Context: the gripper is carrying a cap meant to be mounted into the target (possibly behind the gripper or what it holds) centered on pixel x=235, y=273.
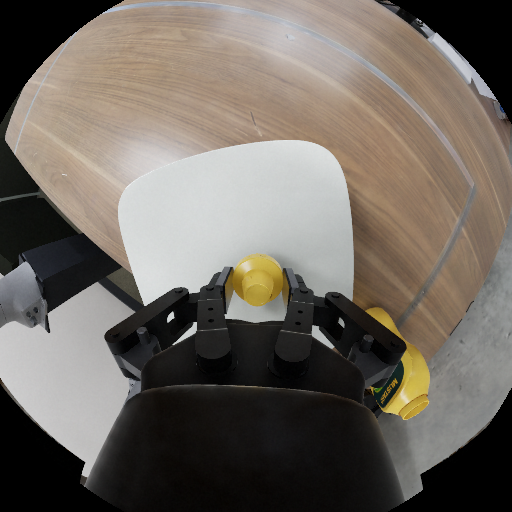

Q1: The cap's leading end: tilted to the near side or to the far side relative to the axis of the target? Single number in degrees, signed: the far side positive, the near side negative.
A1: -2
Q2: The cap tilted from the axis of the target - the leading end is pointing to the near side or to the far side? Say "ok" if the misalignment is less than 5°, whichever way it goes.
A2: ok
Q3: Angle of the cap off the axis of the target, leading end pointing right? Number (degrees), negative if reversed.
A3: 0
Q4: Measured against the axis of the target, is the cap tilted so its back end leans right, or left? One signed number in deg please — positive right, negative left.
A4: 0
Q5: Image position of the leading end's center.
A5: (258, 276)
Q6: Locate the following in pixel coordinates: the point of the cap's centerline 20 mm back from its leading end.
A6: (257, 287)
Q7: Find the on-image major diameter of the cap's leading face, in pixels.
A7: 49
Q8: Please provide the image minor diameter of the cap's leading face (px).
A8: 44
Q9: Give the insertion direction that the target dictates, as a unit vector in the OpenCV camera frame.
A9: [0.04, -0.28, 0.96]
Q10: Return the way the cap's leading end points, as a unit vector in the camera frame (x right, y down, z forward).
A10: [0.04, -0.30, 0.95]
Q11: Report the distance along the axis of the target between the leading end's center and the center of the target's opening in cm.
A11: 0.59 cm
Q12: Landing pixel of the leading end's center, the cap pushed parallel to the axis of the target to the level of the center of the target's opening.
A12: (258, 274)
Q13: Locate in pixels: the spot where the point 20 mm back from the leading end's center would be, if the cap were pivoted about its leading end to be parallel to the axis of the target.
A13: (257, 286)
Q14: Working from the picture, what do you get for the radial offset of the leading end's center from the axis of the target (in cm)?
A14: 1.95
